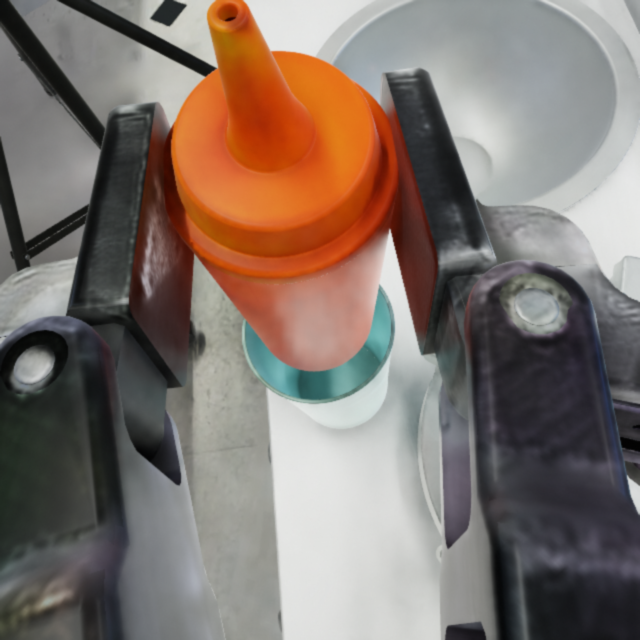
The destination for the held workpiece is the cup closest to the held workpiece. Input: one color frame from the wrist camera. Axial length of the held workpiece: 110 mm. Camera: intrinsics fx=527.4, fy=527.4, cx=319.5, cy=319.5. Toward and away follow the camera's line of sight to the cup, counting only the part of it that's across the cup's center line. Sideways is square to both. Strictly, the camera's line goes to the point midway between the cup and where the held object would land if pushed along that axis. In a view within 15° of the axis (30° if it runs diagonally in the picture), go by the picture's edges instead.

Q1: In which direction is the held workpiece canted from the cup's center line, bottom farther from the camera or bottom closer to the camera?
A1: Farther
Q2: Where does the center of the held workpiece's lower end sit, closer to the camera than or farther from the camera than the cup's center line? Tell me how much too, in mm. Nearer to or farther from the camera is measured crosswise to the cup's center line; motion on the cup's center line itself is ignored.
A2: Farther, 2 mm
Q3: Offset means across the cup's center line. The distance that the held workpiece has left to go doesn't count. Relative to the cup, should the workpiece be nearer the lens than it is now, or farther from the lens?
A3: Nearer
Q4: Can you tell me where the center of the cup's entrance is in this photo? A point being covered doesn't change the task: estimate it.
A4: (316, 326)
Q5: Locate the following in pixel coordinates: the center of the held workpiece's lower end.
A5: (315, 315)
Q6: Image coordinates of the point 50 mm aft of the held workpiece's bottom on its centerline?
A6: (299, 252)
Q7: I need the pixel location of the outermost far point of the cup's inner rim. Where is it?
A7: (291, 267)
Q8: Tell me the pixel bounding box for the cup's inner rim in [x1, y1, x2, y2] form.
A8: [246, 260, 391, 399]
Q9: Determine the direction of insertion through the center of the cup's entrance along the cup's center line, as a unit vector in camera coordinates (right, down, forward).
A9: [0.15, 0.36, 0.92]
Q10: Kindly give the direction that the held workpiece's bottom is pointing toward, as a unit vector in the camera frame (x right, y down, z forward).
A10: [0.05, 0.25, 0.97]
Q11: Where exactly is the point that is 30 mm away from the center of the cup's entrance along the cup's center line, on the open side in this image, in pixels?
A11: (298, 285)
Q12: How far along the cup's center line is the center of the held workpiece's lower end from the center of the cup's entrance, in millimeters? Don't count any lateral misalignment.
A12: 4 mm
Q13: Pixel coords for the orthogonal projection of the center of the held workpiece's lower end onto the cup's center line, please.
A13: (314, 321)
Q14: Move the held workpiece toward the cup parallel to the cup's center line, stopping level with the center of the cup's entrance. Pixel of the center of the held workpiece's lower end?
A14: (317, 320)
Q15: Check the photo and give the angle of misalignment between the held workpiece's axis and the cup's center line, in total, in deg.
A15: 9°
